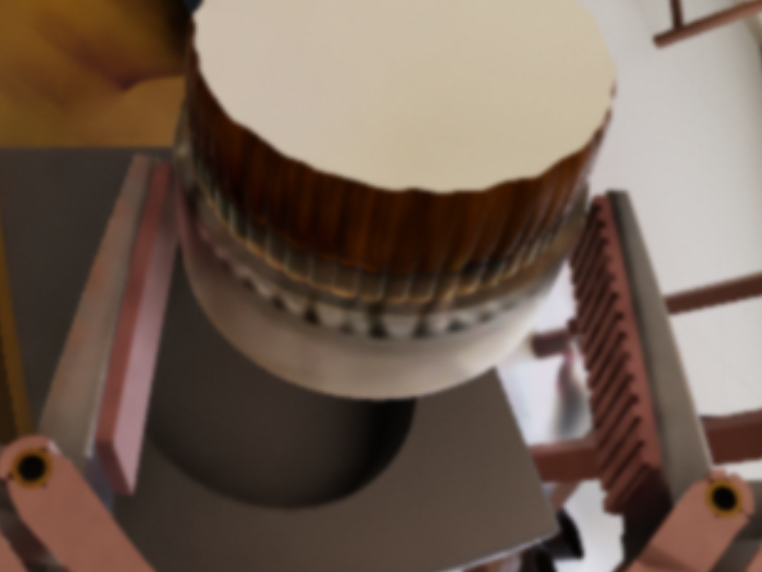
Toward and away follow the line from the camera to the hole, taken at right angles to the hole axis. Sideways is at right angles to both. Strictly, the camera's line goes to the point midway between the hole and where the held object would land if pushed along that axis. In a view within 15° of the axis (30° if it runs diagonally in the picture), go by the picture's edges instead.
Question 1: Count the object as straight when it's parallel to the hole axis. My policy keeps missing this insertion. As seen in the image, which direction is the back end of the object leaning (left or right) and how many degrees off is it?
Left, 18 degrees
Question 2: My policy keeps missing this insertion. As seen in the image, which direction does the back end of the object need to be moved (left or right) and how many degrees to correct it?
Right, 18 degrees
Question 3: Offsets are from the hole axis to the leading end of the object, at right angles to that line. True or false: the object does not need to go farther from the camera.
True
